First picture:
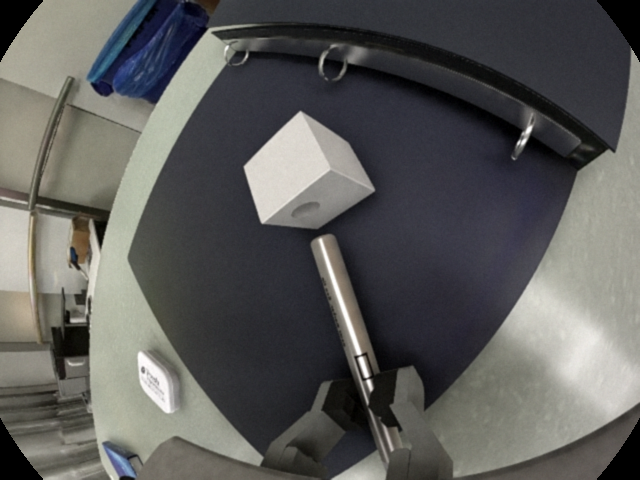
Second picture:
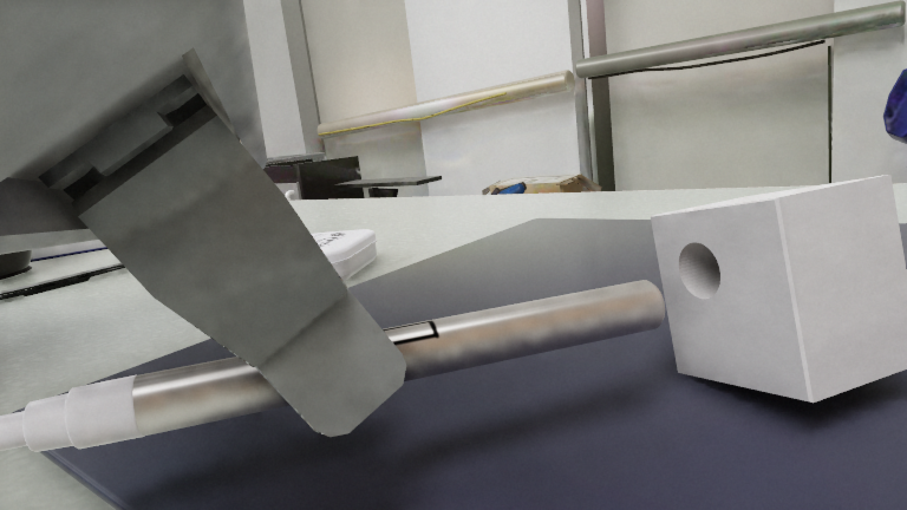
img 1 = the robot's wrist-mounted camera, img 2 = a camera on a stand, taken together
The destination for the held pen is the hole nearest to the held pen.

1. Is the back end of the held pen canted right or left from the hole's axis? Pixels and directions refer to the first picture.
left
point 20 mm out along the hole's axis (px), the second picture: (623, 289)

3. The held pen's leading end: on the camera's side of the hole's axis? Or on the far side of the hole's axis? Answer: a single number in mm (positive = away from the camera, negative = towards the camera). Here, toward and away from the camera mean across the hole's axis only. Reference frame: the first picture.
4.4

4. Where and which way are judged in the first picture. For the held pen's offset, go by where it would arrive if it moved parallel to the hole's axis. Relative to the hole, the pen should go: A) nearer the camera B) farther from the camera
A

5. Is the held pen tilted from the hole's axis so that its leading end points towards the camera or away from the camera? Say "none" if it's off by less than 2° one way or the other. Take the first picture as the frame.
none

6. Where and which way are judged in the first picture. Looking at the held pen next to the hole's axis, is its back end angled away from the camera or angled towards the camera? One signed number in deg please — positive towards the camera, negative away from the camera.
0
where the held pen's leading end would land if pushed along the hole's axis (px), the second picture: (699, 291)
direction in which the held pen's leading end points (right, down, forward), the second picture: [0.95, -0.15, 0.27]
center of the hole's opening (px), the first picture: (305, 210)
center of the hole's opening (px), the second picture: (698, 270)
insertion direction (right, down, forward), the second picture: [0.93, -0.19, 0.33]
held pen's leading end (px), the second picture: (652, 303)
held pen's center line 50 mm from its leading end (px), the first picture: (360, 355)
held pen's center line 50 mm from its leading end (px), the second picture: (429, 348)
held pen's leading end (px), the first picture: (322, 238)
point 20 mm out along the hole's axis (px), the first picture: (323, 253)
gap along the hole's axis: 13.0 mm

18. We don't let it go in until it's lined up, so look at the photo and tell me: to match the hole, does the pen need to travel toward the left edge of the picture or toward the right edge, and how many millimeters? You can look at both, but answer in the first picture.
Toward the left edge, 1.8 mm

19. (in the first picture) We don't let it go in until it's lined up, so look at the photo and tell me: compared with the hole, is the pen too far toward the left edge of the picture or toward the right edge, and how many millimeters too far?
Toward the right edge, 1.8 mm
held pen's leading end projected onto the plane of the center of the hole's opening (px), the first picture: (311, 212)

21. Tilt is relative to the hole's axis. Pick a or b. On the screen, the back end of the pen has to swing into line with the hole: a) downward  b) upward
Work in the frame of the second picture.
a

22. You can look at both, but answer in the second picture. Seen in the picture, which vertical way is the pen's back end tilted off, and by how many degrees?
Up, 3°

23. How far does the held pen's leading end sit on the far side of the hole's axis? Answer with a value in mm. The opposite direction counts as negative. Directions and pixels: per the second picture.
1.6

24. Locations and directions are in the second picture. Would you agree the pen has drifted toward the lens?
No
